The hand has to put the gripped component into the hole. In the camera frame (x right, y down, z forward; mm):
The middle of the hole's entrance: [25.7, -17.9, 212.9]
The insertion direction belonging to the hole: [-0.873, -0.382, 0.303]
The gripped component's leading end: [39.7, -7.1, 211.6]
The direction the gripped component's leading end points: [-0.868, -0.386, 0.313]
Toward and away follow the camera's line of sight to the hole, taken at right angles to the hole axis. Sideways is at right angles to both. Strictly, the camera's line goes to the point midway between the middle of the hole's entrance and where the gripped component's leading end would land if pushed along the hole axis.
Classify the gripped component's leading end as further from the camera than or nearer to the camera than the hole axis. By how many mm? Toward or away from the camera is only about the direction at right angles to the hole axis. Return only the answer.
Further, 3.4 mm
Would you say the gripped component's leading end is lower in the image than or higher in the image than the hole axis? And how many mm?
Lower, 4.7 mm
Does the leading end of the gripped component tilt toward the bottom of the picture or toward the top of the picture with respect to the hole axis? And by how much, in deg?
0°
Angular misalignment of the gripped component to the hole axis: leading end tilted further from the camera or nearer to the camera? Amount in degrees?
Further, 1°
